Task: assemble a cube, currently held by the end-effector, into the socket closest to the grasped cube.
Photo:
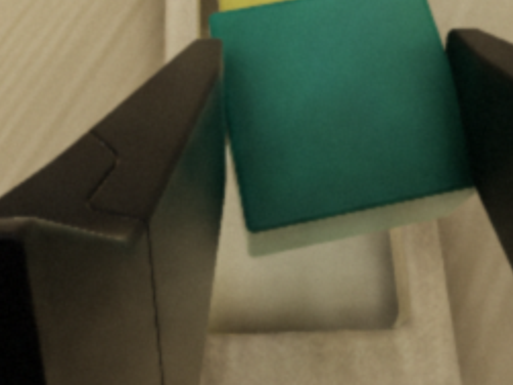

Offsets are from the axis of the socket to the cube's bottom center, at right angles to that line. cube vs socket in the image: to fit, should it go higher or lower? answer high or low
low
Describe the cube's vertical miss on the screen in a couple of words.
Too far up
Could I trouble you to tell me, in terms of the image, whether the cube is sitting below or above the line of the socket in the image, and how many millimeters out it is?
Above, 8.2 mm
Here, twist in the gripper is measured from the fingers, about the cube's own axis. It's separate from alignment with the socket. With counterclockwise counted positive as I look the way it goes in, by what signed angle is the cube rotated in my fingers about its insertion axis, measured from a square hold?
9°
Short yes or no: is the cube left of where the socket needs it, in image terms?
No
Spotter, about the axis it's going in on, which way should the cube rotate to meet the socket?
Clockwise
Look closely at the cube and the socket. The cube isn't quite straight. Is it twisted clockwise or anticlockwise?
anticlockwise
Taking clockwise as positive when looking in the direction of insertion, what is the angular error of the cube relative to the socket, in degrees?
-9°
